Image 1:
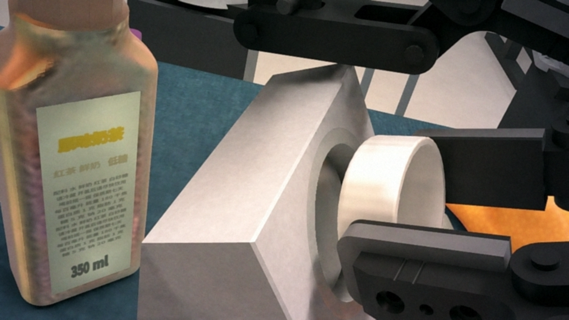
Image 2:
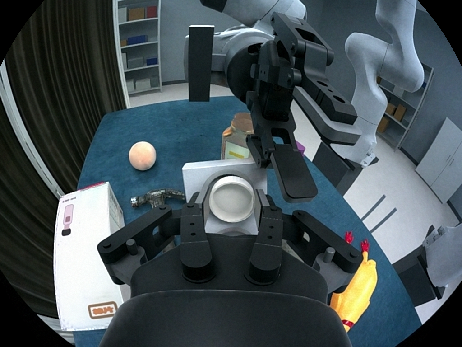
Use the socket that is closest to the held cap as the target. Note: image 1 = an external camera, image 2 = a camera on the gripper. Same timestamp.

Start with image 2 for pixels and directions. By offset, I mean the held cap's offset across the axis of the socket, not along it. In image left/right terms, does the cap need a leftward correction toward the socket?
Yes
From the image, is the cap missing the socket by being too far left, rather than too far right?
No
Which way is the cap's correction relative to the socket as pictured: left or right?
Left
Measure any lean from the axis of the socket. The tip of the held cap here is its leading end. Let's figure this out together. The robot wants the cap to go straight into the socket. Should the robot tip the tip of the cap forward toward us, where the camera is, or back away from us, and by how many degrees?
Back away from us, 1.8 degrees.
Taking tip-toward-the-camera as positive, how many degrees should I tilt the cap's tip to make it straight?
-1.8 degrees
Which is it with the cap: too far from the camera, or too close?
Too close to the camera, 1.4 mm.
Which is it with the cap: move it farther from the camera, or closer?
Move it farther from the camera, 1.4 mm.
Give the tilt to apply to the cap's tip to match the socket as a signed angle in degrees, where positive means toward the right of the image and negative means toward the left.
-10.2°
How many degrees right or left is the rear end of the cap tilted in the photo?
10.2° left.
